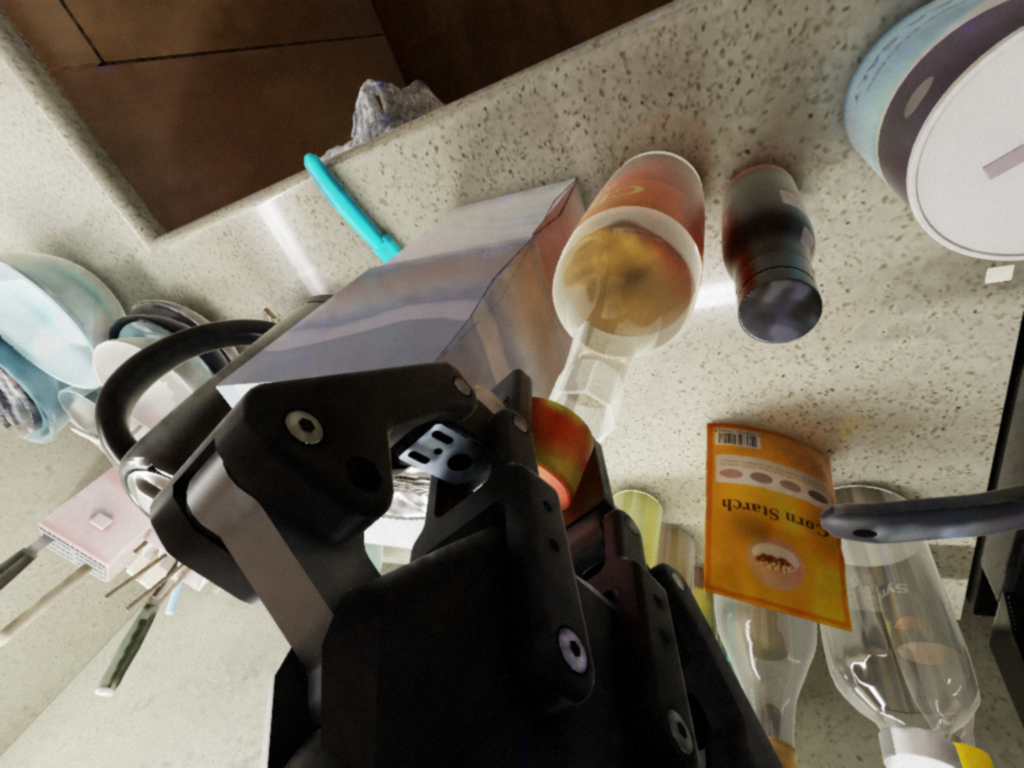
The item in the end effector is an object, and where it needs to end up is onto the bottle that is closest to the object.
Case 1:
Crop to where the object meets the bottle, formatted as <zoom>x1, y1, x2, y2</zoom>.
<zoom>470, 330, 630, 490</zoom>
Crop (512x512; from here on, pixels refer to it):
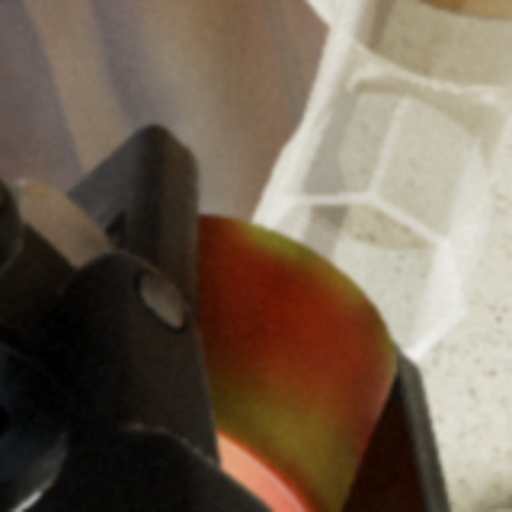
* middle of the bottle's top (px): [352, 279]
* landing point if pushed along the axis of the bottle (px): [289, 234]

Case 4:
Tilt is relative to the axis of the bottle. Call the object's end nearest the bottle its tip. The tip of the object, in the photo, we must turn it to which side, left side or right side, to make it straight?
left

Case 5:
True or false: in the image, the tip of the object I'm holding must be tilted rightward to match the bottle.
False
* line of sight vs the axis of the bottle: 43 degrees
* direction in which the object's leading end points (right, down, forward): [0.43, -0.69, 0.58]

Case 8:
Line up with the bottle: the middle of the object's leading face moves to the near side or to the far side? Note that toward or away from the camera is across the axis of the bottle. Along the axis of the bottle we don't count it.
far side

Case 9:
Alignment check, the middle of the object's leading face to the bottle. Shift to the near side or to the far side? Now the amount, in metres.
far side, 0.0031 m

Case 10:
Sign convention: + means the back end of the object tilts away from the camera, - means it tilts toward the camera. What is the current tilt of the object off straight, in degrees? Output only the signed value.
+11
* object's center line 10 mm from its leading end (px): [219, 388]
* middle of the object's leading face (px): [257, 314]
